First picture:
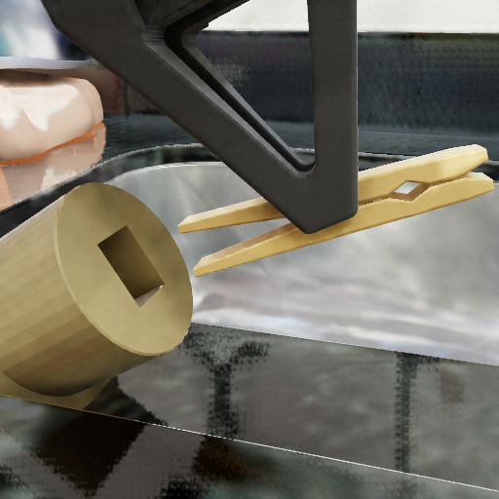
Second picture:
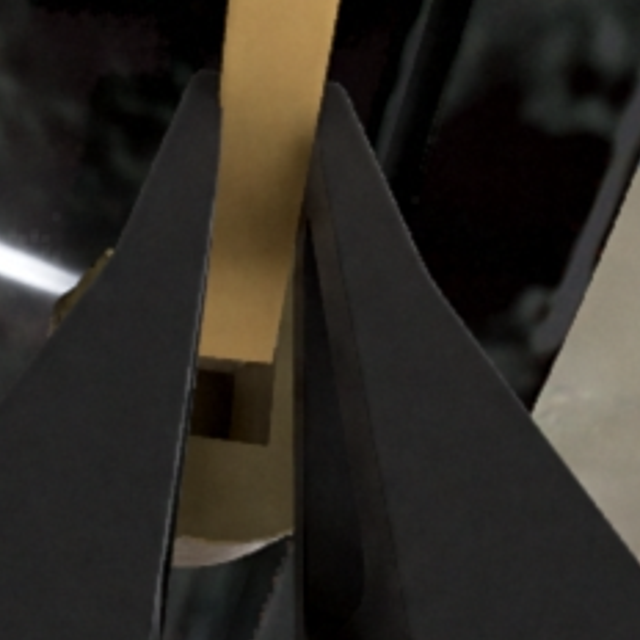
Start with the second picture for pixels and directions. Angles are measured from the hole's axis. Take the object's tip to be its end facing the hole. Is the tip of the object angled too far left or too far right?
Too far right

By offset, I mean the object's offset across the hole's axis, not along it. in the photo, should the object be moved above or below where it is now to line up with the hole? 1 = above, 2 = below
2

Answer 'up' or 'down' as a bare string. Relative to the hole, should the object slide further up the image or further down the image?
down

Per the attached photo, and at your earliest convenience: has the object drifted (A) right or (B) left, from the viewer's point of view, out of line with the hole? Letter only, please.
B

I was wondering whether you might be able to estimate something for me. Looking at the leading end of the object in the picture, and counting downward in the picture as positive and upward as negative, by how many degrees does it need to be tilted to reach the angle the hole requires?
-15°

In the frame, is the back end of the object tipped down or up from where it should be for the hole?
up

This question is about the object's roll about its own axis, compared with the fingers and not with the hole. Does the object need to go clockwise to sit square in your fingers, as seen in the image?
No
